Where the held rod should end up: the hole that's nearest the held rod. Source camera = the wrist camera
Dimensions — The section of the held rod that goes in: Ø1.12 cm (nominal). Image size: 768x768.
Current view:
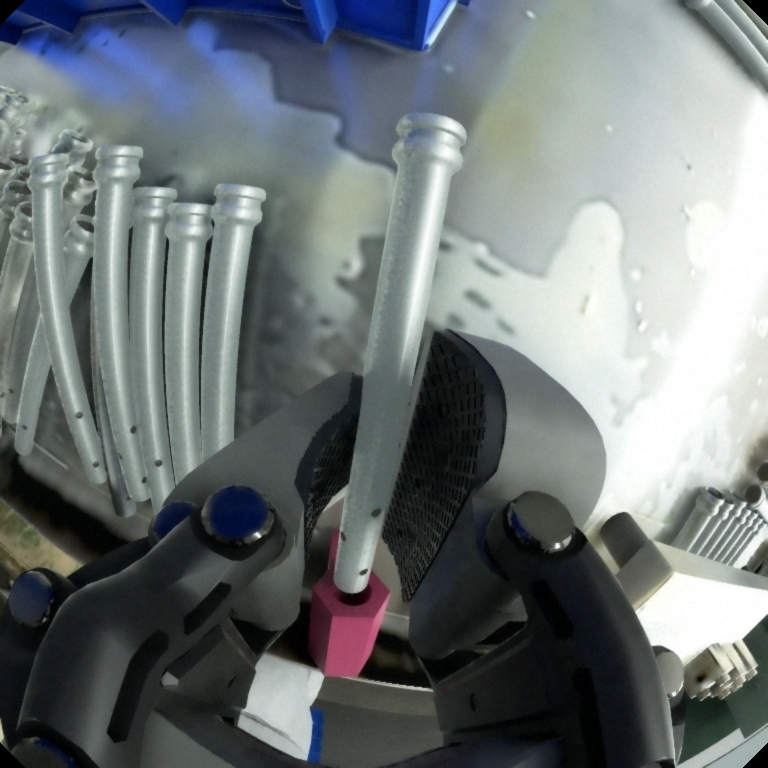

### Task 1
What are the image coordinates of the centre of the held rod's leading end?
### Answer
[350, 580]

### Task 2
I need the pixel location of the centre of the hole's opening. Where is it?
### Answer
[352, 590]

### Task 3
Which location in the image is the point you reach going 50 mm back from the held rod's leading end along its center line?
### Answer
[373, 454]

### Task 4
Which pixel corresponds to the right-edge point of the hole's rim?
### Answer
[372, 593]

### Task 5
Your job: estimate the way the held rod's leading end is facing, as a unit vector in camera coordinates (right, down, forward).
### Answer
[-0.17, 0.93, 0.34]

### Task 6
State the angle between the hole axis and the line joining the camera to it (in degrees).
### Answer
37°

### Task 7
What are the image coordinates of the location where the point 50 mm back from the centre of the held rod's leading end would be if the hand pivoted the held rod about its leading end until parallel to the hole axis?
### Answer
[373, 454]

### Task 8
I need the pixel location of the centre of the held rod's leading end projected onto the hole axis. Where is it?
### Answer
[352, 586]

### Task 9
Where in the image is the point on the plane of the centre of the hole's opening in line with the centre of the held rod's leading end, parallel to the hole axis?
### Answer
[349, 585]

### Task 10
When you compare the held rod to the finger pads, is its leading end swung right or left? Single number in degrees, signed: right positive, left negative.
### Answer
-1

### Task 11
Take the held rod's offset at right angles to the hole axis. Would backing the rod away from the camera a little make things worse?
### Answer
Yes

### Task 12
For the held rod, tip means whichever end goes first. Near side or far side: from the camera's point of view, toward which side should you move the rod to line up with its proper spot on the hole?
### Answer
Near side

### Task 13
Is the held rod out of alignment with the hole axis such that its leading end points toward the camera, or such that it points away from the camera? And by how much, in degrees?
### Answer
0°
